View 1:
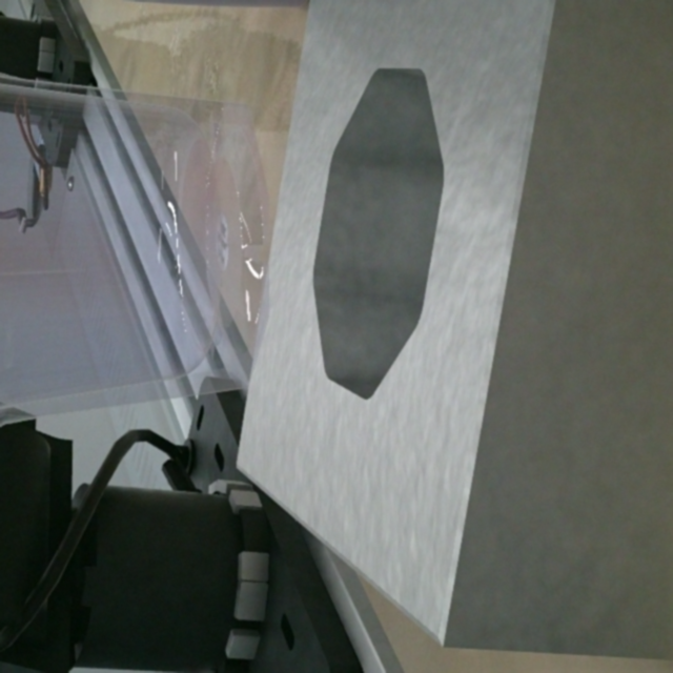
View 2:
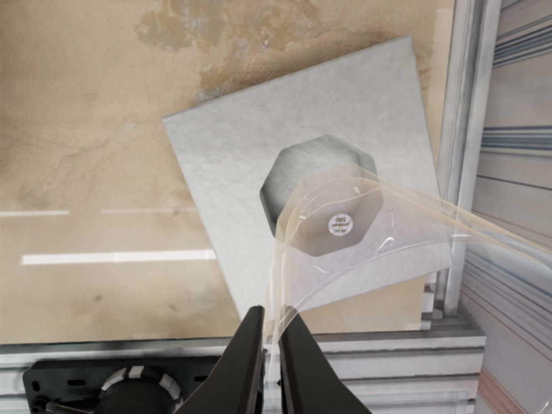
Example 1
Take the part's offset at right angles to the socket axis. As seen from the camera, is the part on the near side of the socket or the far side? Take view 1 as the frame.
near
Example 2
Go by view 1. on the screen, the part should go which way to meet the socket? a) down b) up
b
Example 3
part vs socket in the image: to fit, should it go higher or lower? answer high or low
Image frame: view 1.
high
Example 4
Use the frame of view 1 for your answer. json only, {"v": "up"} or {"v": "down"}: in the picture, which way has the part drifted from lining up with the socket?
{"v": "down"}
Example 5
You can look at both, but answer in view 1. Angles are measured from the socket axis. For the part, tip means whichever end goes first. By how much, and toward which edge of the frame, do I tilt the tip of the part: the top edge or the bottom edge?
9° toward the bottom edge
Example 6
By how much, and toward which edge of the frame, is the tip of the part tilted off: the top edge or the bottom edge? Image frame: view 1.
9° toward the top edge
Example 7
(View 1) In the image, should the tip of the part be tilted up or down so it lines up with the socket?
down
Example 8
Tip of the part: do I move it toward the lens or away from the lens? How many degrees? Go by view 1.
Away from the lens, 3°
